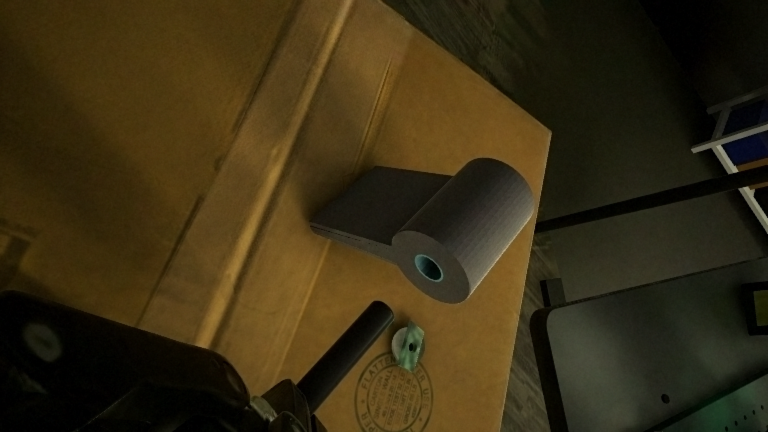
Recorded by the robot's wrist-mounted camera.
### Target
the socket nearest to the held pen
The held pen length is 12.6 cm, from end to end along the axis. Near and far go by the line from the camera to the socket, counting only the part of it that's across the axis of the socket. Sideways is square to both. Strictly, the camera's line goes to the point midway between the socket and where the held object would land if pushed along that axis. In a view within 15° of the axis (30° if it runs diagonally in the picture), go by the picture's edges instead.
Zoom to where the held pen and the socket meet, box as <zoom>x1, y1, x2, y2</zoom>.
<zoom>280, 190, 490, 400</zoom>
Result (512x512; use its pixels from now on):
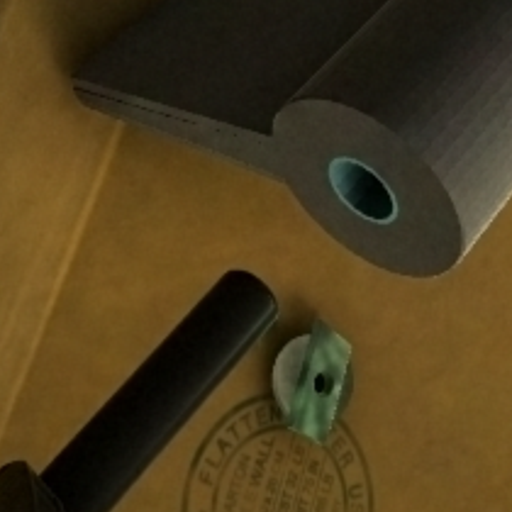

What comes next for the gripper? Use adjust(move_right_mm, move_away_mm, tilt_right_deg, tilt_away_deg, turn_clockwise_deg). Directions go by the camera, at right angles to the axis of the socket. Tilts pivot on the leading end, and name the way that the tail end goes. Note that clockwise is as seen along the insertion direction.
adjust(2.1, 3.9, -1, 1, 0)
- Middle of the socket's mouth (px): (362, 190)
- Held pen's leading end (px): (256, 289)
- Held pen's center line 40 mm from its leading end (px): (78, 491)
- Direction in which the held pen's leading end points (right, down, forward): [0.61, -0.58, 0.55]
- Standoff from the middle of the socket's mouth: 28.6 mm
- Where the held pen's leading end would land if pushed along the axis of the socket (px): (361, 173)
